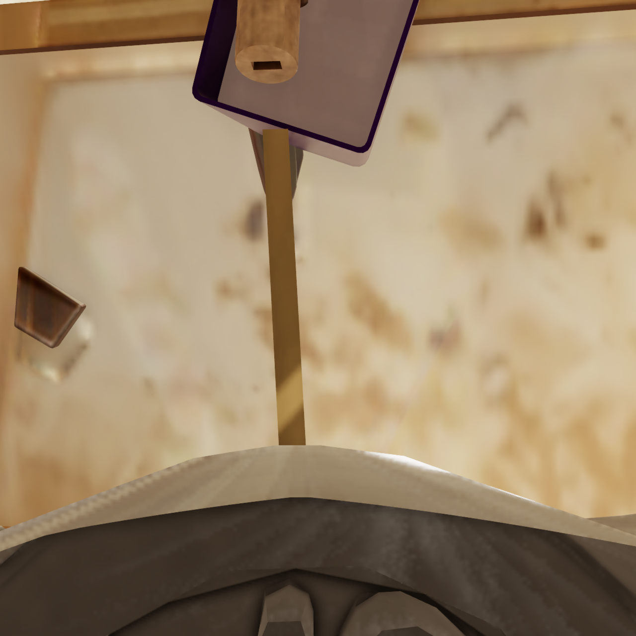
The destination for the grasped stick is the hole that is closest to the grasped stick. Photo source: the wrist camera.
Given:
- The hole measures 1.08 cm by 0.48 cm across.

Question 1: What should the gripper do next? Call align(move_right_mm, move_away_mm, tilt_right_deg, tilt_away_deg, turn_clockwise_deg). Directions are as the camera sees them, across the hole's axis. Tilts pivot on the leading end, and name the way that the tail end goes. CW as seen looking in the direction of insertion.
align(-4.2, 2.4, -5, -1, -10)
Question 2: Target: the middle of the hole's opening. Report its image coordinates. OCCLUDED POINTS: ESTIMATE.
[266, 65]
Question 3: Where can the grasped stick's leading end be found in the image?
[275, 131]
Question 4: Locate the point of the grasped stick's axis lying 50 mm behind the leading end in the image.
[282, 270]
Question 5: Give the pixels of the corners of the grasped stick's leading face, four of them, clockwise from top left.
[262, 129], [288, 128], [288, 132], [262, 133]
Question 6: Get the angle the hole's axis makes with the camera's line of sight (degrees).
56.9 deg
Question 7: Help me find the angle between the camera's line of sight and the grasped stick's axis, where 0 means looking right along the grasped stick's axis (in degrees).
64.0 deg
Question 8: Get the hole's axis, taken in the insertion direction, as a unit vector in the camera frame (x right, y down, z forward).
[0.03, -0.99, 0.10]
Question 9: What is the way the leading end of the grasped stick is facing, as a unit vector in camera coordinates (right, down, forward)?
[-0.06, -0.99, 0.08]
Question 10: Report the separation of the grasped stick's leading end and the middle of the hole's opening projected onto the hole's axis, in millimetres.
25.9 mm
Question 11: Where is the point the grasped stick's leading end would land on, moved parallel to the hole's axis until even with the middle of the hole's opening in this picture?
[278, 62]
